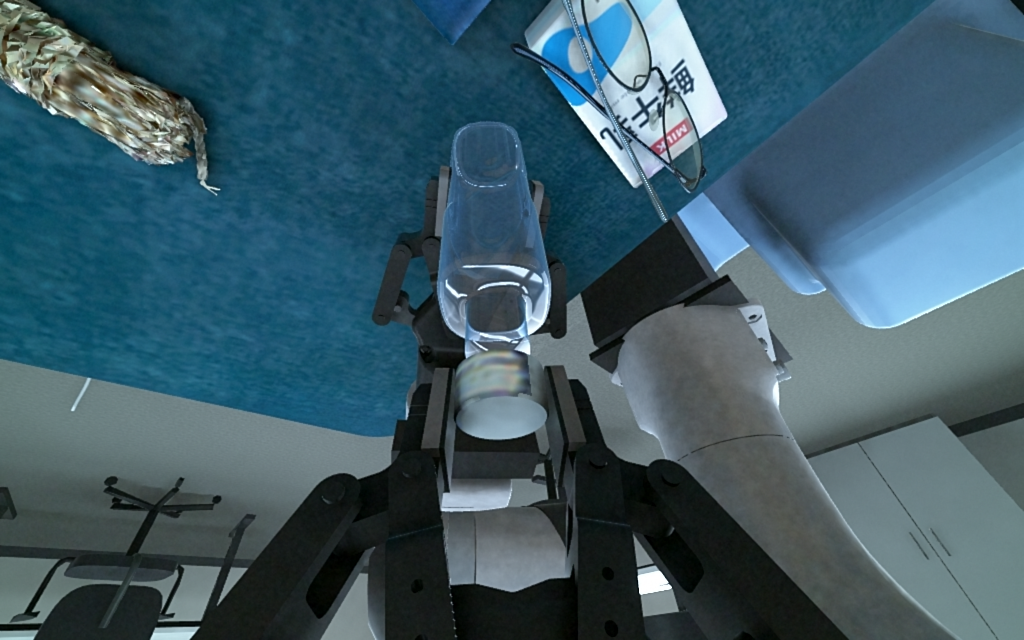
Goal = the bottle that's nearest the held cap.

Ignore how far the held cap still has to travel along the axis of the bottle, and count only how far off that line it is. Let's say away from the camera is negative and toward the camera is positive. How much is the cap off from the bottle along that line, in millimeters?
-2.9 mm
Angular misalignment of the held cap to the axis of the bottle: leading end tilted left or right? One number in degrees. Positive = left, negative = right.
0
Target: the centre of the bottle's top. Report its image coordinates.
(497, 353)
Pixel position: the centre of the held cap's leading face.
(499, 375)
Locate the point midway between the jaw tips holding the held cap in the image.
(500, 395)
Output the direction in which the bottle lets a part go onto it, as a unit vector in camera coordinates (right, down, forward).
[-0.07, -0.74, 0.67]
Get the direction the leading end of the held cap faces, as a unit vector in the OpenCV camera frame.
[-0.07, -0.75, 0.65]
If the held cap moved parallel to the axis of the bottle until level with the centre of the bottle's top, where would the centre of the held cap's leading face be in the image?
(498, 358)
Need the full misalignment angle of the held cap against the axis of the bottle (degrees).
1
